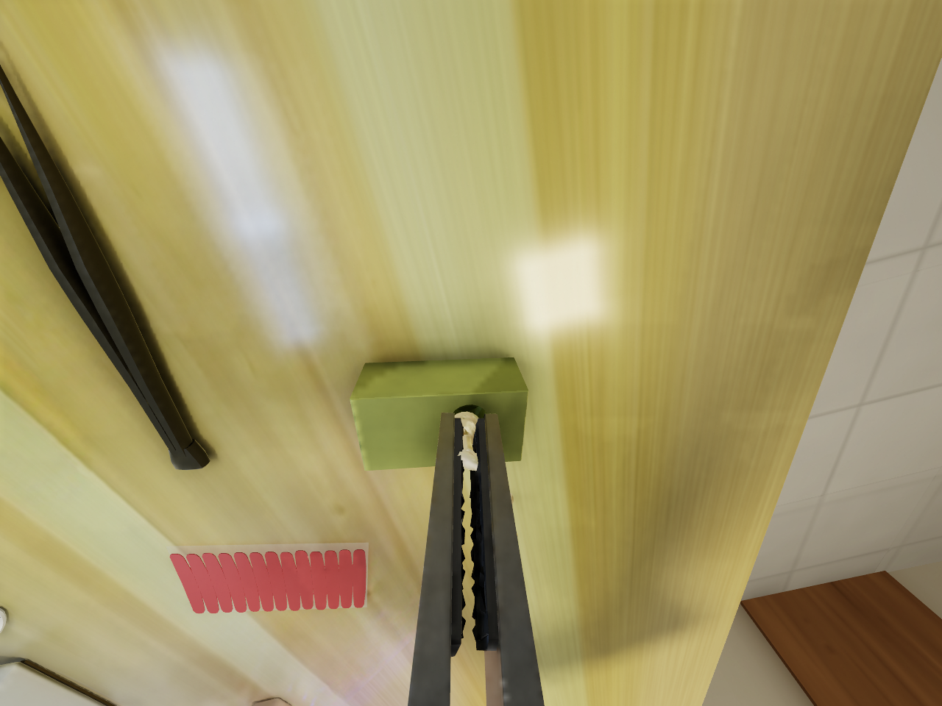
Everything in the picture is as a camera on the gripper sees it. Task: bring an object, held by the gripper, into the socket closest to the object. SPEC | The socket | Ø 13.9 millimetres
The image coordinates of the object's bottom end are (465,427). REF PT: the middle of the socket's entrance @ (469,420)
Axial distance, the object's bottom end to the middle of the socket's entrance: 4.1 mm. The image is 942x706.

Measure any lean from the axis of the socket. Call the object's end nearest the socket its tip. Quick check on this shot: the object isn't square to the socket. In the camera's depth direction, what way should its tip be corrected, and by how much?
Toward the camera, 16°
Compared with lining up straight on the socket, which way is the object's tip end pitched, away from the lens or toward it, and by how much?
Away from the lens, 16°
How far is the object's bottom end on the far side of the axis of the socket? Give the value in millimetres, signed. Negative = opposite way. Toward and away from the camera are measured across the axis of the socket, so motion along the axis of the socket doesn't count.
-0.4
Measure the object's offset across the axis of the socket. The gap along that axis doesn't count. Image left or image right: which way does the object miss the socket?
Image left
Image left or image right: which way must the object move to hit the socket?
Image right
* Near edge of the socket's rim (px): (467,404)
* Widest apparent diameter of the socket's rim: 39 px
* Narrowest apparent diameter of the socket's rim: 30 px
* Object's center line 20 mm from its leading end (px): (468,456)
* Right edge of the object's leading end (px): (482,425)
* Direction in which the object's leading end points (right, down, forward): [-0.07, -0.19, 0.98]
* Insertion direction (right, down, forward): [-0.09, -0.46, 0.89]
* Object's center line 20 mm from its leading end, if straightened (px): (469,472)
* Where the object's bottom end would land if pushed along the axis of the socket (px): (464,420)
